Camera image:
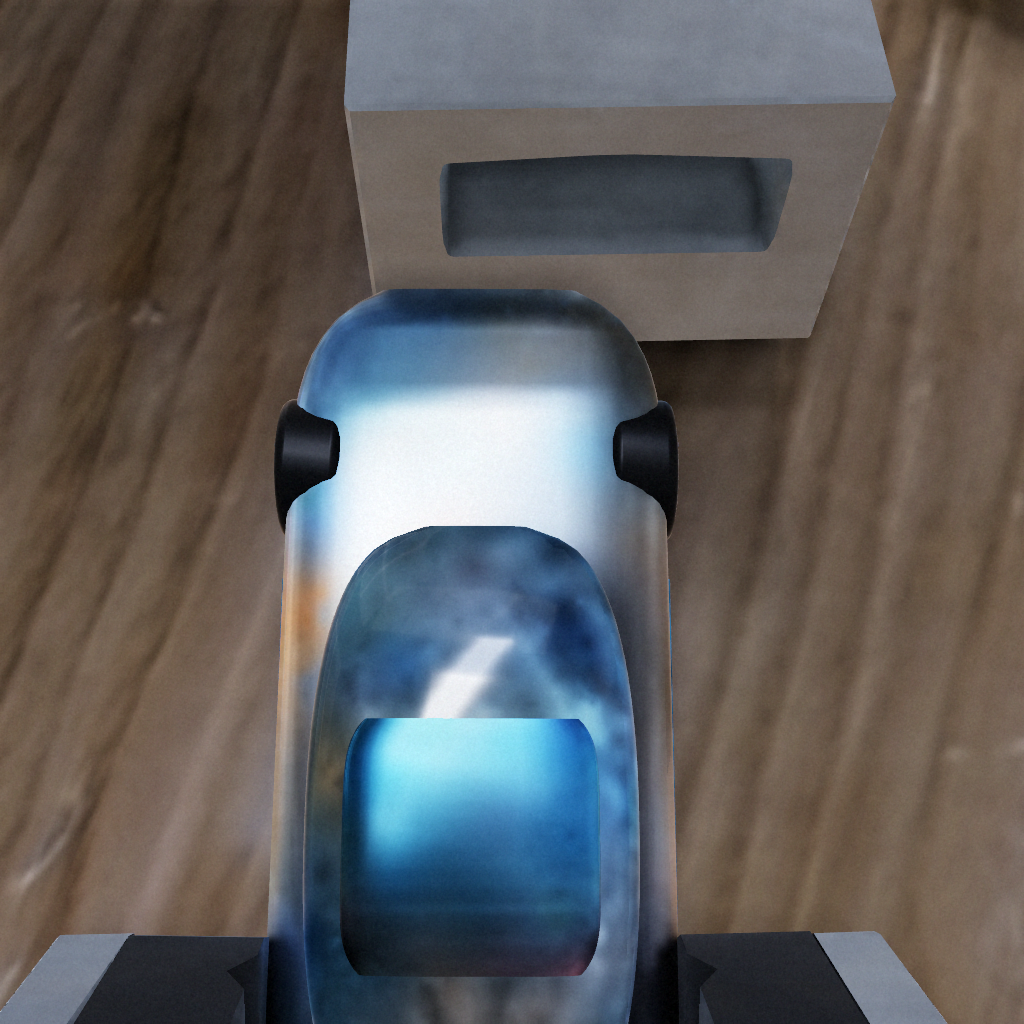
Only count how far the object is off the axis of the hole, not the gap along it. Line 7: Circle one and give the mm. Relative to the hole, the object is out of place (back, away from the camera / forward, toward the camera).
Forward, toward the camera, 7.5 mm
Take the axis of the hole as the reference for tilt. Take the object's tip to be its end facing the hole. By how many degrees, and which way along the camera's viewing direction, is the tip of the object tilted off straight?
17° toward the camera
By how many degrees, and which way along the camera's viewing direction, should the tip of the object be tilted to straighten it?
17° away from the camera
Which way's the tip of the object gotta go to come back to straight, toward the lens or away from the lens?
Away
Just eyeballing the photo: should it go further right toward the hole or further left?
It should go further right.
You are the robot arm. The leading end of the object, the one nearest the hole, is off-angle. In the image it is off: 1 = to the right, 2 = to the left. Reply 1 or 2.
1
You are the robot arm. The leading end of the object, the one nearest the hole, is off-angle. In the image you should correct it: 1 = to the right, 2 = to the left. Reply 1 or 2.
2
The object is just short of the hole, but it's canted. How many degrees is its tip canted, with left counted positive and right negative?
-3°
